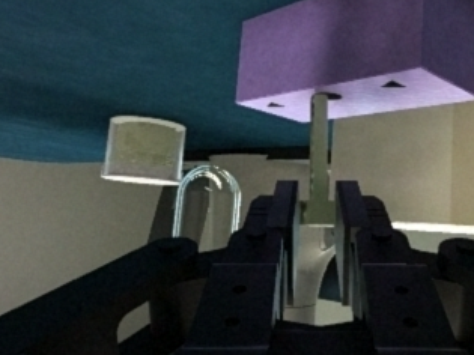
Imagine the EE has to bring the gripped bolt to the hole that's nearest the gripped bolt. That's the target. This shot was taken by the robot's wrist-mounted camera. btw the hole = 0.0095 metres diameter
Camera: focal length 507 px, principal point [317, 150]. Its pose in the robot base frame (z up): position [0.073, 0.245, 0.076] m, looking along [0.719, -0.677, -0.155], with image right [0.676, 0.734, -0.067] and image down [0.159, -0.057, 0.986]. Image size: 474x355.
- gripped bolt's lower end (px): [319, 96]
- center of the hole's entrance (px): [327, 96]
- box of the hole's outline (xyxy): [313, 92, 342, 100]
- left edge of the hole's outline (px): [313, 95]
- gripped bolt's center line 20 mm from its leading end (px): [318, 156]
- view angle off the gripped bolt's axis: 73 deg
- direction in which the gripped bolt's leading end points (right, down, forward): [0.01, -0.98, 0.19]
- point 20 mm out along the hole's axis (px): [323, 156]
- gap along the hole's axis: 0.9 mm
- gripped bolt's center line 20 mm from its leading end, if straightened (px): [315, 156]
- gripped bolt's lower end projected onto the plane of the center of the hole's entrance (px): [319, 93]
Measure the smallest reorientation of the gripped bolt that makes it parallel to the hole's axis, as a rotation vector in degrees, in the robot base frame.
[4, -1, 0]
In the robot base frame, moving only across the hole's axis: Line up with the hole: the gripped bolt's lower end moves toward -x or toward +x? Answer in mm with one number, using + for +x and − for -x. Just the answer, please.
4.0
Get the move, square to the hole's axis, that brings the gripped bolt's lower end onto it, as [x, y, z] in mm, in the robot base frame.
[4.0, 0.2, 0.0]
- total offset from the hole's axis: 4.0 mm
